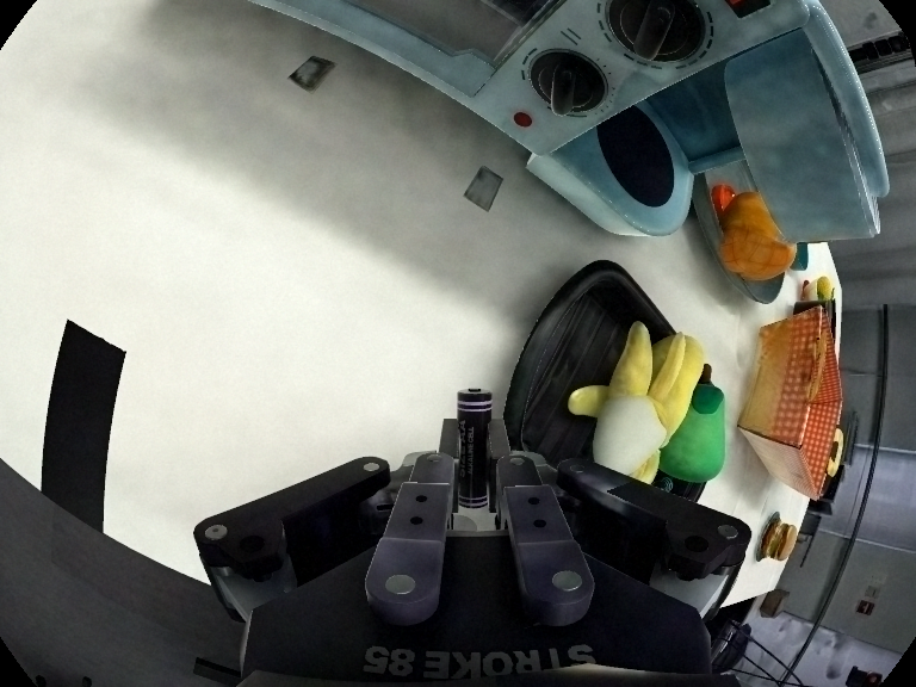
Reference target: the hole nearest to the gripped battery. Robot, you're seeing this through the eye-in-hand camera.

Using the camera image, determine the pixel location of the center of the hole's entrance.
[459, 525]

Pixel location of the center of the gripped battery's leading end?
[472, 502]

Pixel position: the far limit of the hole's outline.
[462, 515]

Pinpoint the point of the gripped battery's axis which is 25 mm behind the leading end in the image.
[473, 448]

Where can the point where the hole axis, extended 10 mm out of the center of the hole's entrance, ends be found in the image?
[464, 507]

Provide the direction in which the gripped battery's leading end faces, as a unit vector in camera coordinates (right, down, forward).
[0.00, 1.00, 0.03]

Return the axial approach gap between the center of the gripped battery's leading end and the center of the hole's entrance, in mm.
10.3

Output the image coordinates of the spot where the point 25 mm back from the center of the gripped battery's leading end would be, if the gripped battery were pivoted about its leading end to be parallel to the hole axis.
[485, 453]

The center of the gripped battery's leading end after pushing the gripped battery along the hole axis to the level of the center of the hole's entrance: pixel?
[468, 520]

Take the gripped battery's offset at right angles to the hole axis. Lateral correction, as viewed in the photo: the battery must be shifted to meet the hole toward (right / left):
Left

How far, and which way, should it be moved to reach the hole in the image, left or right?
2.8 mm left

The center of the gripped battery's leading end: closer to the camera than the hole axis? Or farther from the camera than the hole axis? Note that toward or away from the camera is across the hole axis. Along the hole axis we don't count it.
Farther

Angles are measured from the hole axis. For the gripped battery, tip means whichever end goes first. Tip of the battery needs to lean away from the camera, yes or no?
Yes

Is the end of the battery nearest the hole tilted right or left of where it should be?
right
